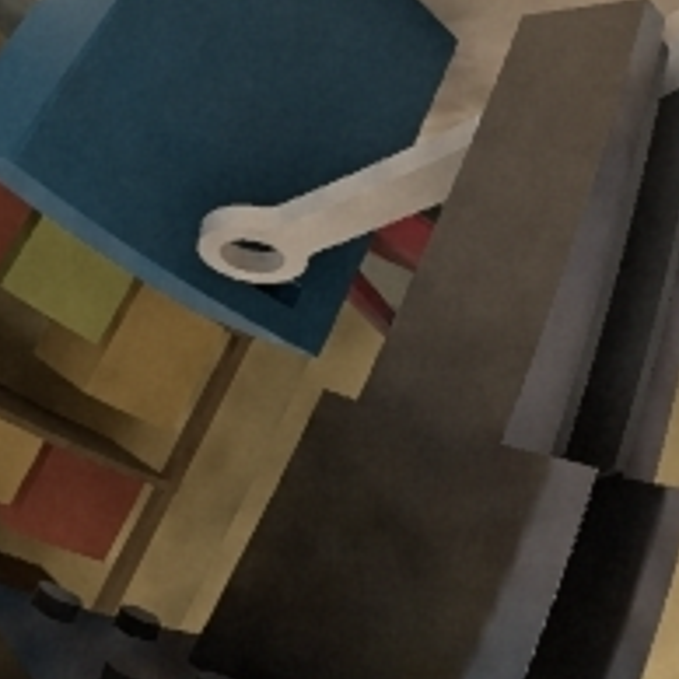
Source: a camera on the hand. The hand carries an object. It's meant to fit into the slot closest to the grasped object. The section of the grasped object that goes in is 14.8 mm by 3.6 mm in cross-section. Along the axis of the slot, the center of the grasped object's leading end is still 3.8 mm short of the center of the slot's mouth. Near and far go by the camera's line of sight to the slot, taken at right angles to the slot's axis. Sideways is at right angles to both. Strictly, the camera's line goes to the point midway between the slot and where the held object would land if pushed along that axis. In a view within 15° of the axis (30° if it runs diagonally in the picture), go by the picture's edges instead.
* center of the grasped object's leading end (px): [217, 259]
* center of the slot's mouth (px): [263, 277]
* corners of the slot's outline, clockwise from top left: [233, 241], [303, 286], [292, 309], [220, 266]
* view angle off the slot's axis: 37.0 degrees
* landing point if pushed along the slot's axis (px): [203, 255]
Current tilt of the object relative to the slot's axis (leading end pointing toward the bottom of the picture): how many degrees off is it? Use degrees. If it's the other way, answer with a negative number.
26.2
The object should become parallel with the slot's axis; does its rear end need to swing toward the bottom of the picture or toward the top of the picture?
down
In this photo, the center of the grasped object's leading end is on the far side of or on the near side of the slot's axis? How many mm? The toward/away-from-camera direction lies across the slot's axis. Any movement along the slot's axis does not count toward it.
11 mm to the near side
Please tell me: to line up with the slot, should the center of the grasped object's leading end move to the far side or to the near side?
far side
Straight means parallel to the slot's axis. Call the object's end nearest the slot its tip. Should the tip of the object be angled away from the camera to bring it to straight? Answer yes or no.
yes
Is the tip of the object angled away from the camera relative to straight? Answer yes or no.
no
